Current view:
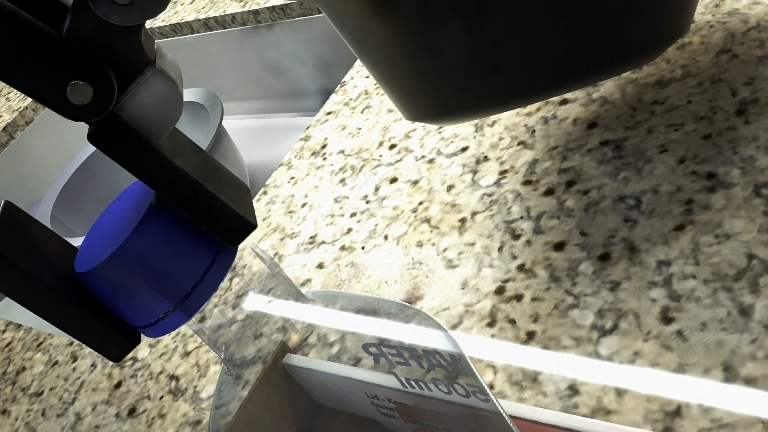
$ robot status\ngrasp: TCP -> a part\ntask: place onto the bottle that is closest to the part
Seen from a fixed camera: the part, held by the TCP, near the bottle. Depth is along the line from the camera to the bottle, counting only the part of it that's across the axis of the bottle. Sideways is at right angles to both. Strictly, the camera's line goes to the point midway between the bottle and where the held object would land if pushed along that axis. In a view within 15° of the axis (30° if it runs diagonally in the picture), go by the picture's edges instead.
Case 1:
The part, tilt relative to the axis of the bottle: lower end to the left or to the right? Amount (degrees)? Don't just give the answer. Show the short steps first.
Lower end at (192, 278)
20 mm back along its center line: (121, 226)
If it were straight, that would be at (135, 218)
The difference has a component of 15.4 px to the left
At about 4.92 px/mm, that's 15.4 / 4.92 = 3.1 mm
Its top leans asin(3.1 / 20) = 9° that way, so its lower end points to the right
Answer: 9° right

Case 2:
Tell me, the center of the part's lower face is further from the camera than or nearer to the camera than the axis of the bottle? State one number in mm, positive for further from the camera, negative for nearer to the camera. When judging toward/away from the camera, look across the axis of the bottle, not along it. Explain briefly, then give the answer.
Lower end at (192, 278), bottle at (223, 284)
Gap along the axis ≈ 7.6 mm
Pushed straight on, it lands at (212, 299)
Its miss has a component of 3.7 px nearer to the camera
Scale that way ≈ 2.36 px/mm
Offset = 3.7 / 2.36 = 1.6 mm
Answer: -1.6

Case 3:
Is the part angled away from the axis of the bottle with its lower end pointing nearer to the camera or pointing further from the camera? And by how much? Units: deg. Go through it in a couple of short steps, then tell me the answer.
Lower end at (192, 278)
20 mm back along its center line: (121, 226)
If it were straight, that would be at (135, 218)
The difference has a component of 5.4 px further from the camera
At about 2.07 px/mm, that's 5.4 / 2.07 = 2.6 mm
Its top leans asin(2.6 / 20) = 7° that way, so its lower end points nearer to the camera
Answer: 7° nearer

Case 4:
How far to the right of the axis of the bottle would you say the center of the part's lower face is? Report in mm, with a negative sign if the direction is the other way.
-4.1

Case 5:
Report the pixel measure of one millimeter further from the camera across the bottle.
2.3

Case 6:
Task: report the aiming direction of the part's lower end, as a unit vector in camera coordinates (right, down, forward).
[0.63, 0.59, 0.51]
